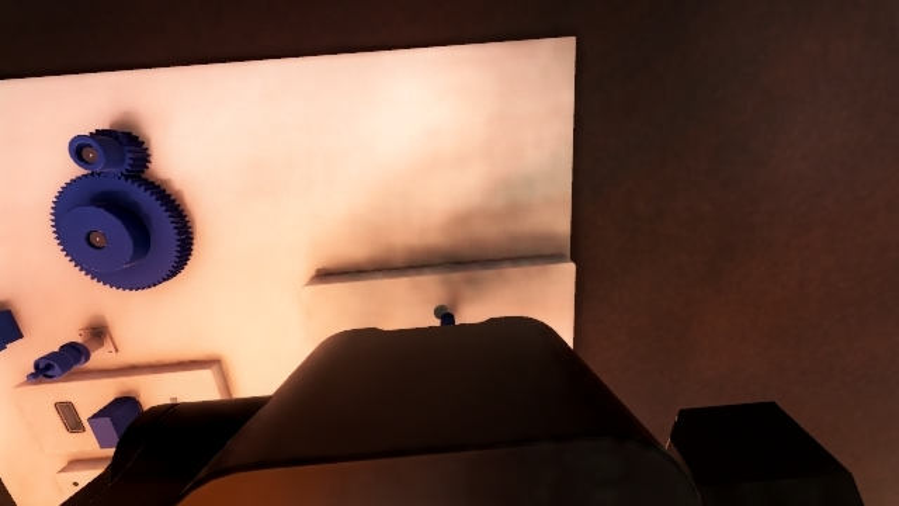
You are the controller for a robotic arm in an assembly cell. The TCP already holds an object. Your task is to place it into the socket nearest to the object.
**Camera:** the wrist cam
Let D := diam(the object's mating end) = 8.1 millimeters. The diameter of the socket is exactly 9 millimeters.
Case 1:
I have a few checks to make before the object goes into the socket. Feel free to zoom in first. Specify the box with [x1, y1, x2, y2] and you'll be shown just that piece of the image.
[380, 240, 530, 390]
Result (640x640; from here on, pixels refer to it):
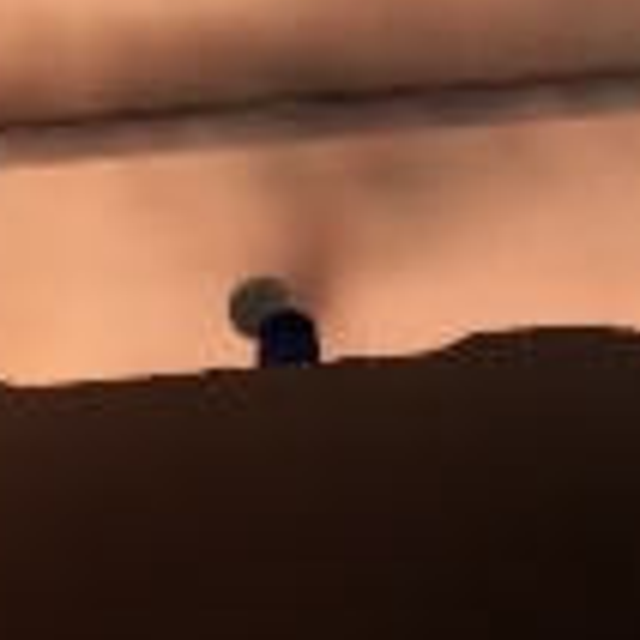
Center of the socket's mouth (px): [262, 309]
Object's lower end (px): [287, 335]
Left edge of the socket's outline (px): [228, 311]
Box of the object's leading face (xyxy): [255, 307, 318, 363]
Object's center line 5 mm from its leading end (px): [287, 354]
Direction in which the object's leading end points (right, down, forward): [-0.02, -0.28, 0.96]
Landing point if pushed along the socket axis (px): [287, 335]
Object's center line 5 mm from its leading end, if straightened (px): [288, 354]
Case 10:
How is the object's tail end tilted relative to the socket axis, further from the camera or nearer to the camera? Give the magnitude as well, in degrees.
Unclear from this view: probably between 15° nearer and 13° further. I'd look again from closer, or from another side.
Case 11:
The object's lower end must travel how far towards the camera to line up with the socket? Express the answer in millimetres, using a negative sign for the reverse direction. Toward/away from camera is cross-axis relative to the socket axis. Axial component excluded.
3.9
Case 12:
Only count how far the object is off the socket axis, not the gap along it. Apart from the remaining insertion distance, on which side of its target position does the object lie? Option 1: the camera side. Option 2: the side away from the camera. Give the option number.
2
